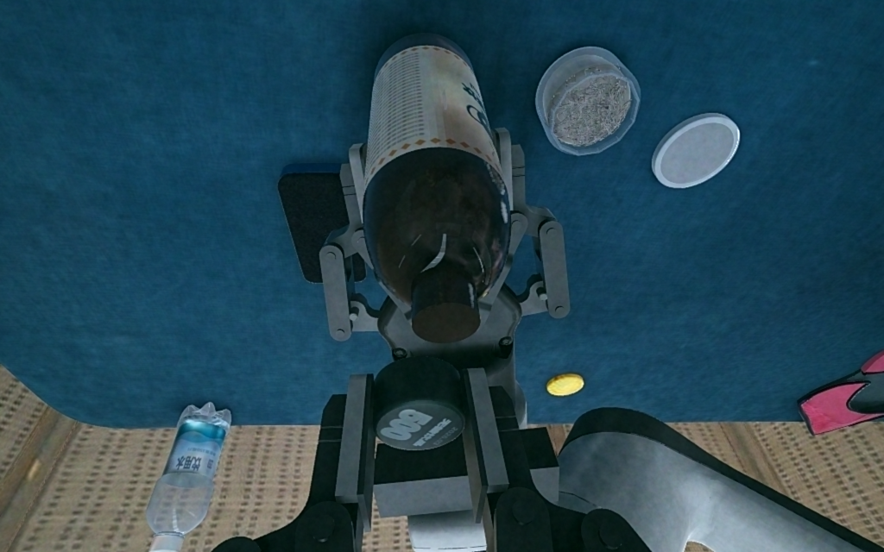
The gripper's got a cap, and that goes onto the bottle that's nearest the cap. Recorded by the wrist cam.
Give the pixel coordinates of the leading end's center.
(417, 383)
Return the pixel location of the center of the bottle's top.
(446, 324)
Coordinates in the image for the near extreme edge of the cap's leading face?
(414, 356)
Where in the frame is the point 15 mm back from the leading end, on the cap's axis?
(419, 425)
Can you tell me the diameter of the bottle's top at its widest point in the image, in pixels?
69 px
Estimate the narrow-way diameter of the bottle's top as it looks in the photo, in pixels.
41 px
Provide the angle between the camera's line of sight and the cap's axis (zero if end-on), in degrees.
54°
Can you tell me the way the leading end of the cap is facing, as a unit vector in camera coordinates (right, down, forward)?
[-0.08, -0.64, 0.76]
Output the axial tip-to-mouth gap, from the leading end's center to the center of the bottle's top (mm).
19.6 mm
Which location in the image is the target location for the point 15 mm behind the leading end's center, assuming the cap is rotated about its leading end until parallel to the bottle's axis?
(419, 428)
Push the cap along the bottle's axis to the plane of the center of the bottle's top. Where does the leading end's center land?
(416, 333)
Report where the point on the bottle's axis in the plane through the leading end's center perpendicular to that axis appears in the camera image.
(450, 374)
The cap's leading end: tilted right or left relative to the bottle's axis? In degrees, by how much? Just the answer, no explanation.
Left, 1°
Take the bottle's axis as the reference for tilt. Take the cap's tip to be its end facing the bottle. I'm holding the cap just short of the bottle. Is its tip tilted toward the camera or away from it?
Away from the camera.
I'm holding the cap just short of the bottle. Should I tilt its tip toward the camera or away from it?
Toward the camera.
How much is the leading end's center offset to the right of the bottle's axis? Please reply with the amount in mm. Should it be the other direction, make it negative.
-10.8
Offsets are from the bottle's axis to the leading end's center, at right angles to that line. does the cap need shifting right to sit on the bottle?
yes
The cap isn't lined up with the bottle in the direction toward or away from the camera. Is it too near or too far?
Too far
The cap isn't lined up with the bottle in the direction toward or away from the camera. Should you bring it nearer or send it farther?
Nearer
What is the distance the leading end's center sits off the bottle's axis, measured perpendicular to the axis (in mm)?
11.7 mm
